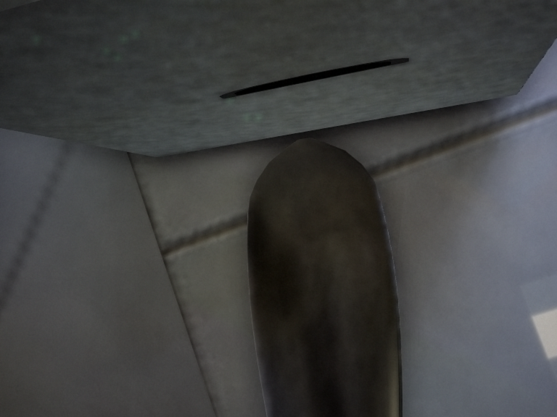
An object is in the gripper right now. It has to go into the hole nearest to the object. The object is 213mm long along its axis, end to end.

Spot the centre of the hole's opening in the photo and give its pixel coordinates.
(308, 78)

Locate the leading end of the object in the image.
(303, 140)

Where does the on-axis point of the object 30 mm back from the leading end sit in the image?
(326, 348)

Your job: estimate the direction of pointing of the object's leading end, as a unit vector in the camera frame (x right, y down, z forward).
[-0.10, -0.98, 0.17]

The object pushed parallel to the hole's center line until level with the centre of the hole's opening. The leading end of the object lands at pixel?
(297, 92)

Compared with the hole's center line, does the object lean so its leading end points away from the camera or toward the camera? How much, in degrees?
away, 8.0°

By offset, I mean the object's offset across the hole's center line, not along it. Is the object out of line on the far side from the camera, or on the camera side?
On the far side from the camera, 6.9 mm.

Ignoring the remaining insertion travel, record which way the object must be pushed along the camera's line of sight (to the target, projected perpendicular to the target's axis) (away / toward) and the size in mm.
Toward, 6.9 mm

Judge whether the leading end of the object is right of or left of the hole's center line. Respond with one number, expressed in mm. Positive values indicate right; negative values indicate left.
-1.8
